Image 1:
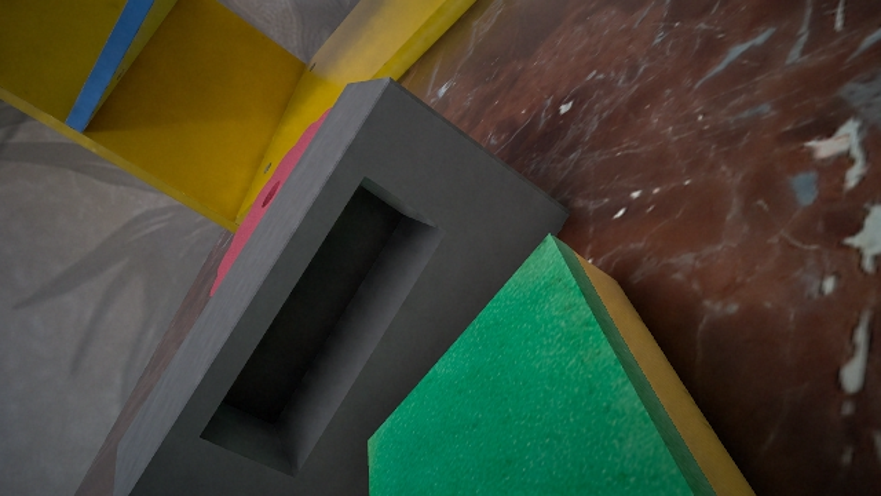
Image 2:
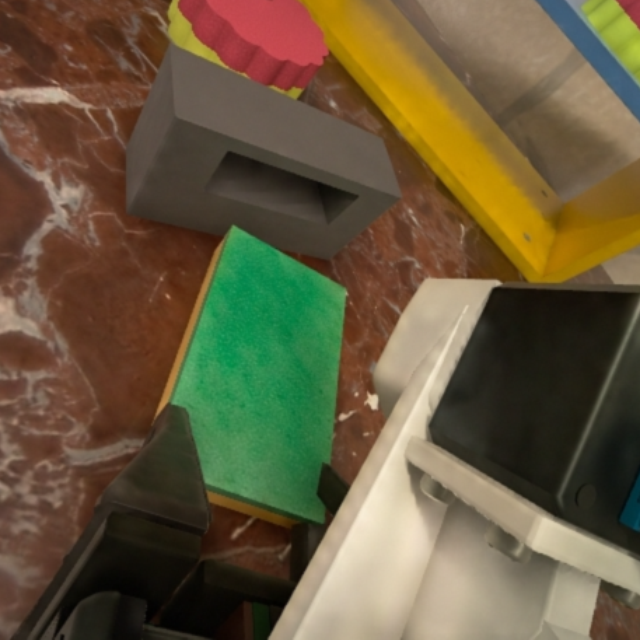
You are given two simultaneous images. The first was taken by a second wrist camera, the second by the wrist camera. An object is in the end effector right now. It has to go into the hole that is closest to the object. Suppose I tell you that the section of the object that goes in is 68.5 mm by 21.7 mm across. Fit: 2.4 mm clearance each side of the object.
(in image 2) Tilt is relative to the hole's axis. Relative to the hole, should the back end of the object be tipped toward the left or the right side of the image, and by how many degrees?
Toward the right side, 16 degrees
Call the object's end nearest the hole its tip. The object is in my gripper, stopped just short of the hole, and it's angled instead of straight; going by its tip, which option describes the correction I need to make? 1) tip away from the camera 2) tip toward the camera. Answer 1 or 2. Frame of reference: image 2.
2
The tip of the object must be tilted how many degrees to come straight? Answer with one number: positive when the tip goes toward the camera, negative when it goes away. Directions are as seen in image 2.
+15°
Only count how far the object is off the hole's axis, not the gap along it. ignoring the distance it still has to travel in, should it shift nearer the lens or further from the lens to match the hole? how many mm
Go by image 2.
nearer the lens, 32.7 mm
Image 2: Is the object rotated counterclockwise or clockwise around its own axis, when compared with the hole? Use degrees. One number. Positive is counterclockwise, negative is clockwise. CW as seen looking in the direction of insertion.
1
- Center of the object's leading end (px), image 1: (487, 362)
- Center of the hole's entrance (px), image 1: (328, 329)
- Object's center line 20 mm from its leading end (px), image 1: (504, 418)
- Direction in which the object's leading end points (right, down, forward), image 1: [-0.12, -0.46, 0.88]
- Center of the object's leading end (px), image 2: (281, 269)
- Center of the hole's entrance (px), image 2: (284, 193)
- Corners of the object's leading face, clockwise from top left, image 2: (232, 224), (346, 288), (323, 307), (214, 249)
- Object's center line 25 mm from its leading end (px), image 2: (273, 306)
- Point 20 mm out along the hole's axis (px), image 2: (291, 227)
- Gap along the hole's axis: 21.2 mm
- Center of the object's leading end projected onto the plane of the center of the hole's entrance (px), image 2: (275, 235)
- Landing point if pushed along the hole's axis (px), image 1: (453, 337)
